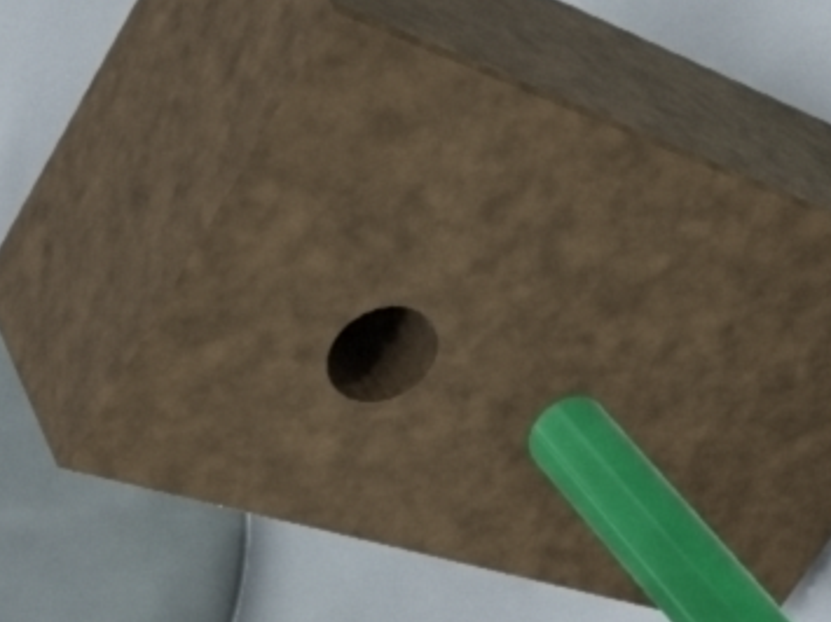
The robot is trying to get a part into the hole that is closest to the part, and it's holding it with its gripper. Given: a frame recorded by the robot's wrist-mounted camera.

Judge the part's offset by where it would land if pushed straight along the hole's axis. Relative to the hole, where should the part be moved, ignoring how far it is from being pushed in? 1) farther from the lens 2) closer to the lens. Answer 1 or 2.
1
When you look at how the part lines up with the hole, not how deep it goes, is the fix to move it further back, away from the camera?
Yes
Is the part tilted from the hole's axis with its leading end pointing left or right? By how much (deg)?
5 degrees left
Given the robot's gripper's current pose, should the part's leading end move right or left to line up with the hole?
Left
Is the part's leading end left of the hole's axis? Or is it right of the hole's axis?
Right
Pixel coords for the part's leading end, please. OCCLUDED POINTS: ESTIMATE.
(566,432)
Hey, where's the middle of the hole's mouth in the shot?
(383,354)
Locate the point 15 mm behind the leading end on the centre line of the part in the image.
(653,532)
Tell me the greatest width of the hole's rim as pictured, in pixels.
118
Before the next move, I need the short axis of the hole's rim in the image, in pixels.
89
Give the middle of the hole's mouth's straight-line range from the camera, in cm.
23.9 cm
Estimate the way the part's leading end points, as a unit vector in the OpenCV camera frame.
[-0.55, -0.56, 0.62]
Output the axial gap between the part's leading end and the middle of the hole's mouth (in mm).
32.8
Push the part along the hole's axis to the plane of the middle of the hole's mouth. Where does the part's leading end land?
(430,229)
